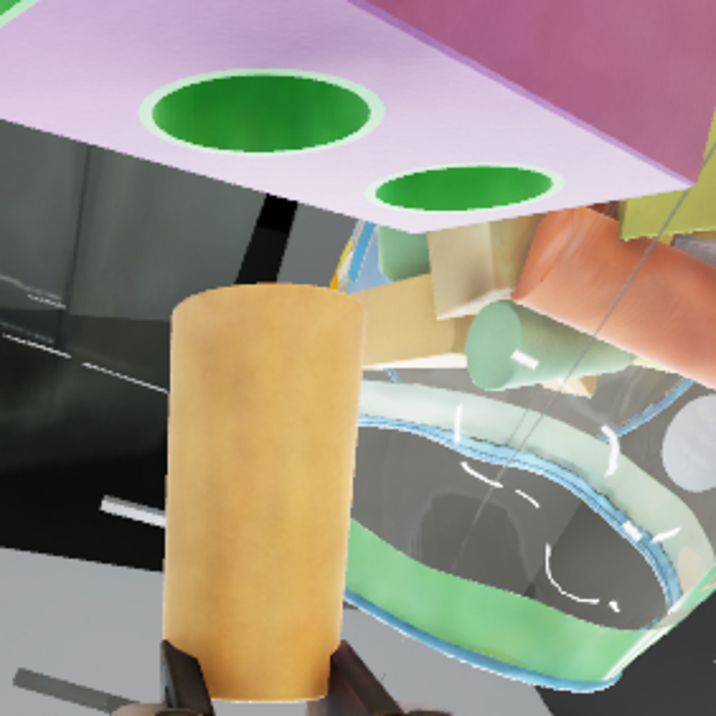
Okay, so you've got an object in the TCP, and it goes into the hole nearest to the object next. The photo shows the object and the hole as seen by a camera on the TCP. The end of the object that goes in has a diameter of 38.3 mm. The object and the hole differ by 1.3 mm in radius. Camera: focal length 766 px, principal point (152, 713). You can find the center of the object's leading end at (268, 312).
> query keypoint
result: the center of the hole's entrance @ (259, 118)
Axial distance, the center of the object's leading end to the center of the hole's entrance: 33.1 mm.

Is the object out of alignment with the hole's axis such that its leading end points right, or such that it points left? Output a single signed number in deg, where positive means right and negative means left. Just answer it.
-2

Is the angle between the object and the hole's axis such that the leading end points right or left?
Left

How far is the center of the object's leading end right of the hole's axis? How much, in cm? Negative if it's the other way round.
0.43

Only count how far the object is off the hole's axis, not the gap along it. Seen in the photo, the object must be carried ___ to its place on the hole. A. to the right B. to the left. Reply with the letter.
B

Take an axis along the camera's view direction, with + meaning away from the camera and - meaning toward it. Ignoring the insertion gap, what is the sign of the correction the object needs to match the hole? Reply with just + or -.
+

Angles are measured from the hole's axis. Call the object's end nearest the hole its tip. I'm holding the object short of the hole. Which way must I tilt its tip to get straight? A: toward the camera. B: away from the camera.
A

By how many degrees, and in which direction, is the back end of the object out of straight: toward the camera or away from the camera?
8°, toward the camera
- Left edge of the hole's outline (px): (152, 119)
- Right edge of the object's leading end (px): (366, 311)
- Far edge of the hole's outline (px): (258, 152)
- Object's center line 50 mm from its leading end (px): (255, 568)
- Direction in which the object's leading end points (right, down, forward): [0.02, -0.97, -0.23]
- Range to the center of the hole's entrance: 18.5 cm
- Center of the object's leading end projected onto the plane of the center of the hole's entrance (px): (283, 107)
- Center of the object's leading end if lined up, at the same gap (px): (246, 314)
